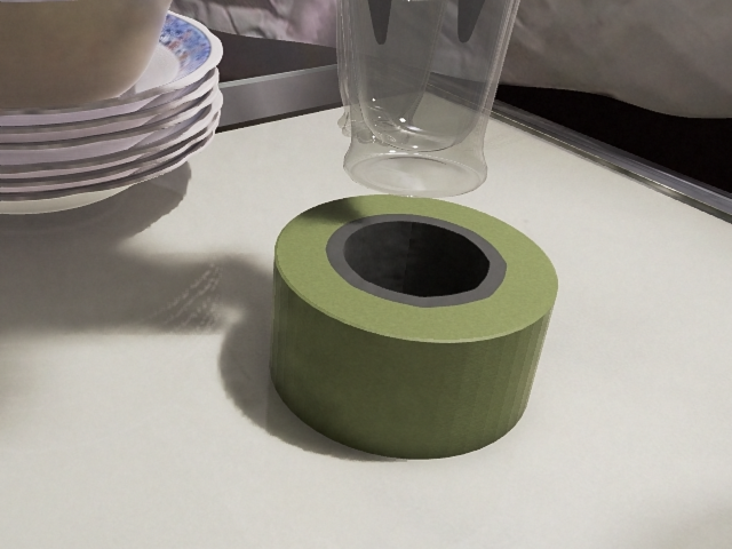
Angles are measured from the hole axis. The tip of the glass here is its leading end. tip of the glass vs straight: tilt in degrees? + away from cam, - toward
-5°
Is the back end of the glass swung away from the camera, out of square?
Yes
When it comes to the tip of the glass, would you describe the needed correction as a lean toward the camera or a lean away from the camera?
Away
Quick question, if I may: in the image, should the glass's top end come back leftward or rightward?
It should come back 4° rightward.
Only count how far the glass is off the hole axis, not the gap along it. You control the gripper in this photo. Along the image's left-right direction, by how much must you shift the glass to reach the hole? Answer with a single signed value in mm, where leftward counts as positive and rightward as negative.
-6 mm
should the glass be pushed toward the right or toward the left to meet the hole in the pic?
toward the right
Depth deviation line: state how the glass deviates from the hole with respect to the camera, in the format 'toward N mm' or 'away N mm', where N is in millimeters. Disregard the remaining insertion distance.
away 10 mm
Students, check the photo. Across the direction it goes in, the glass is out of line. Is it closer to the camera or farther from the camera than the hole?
Farther
